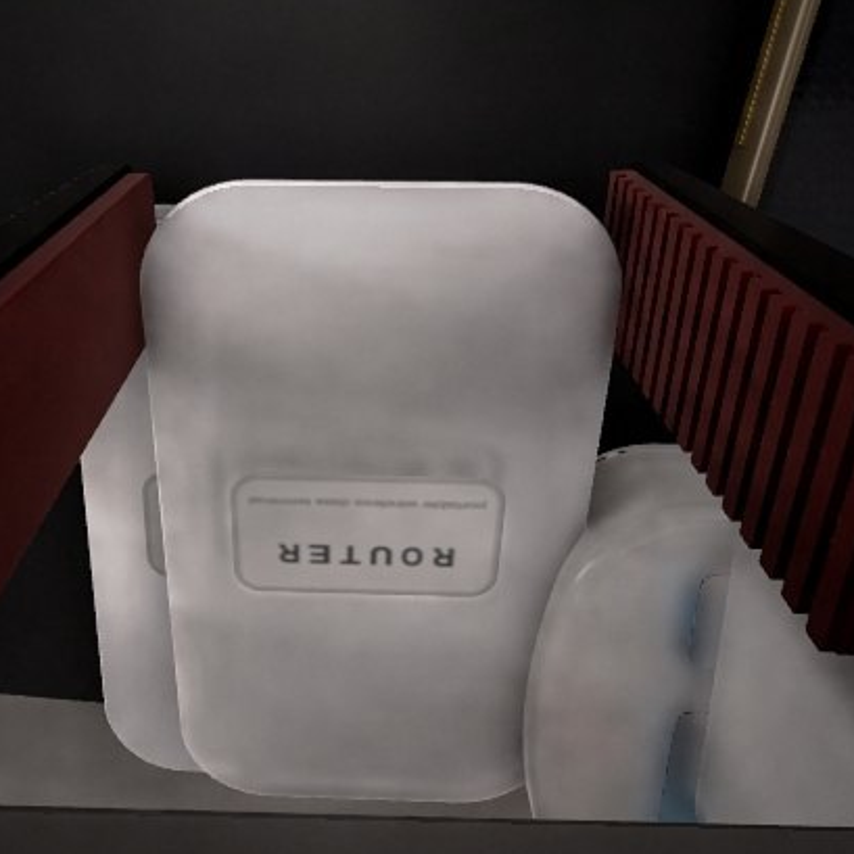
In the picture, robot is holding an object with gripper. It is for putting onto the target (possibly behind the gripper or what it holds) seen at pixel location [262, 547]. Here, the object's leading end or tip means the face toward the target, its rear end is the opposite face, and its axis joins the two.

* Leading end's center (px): (370, 541)
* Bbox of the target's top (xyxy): [69, 251, 446, 781]
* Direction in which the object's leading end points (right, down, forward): [0.04, -0.41, 0.91]
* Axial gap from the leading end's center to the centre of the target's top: 14.5 mm
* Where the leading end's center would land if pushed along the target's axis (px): (369, 495)
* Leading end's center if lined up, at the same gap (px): (251, 597)

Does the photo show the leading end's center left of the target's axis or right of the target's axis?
Right

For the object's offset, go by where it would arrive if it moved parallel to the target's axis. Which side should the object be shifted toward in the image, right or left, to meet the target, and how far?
Left, 17.5 mm

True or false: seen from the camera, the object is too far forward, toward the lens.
True

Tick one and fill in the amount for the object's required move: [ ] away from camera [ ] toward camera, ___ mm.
Away from camera, 12.4 mm

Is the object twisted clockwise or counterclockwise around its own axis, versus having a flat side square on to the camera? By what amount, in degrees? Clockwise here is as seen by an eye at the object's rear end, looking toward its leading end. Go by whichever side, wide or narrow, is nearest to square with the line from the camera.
2° clockwise

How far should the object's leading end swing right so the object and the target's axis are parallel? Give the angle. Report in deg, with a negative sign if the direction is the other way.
0

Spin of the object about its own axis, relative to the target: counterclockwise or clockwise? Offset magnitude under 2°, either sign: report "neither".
neither

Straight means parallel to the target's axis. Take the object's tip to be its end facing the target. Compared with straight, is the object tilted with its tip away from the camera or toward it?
It's tilted with its tip toward the camera.

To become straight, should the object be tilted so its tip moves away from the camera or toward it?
It should be tilted so its tip moves away from the camera.
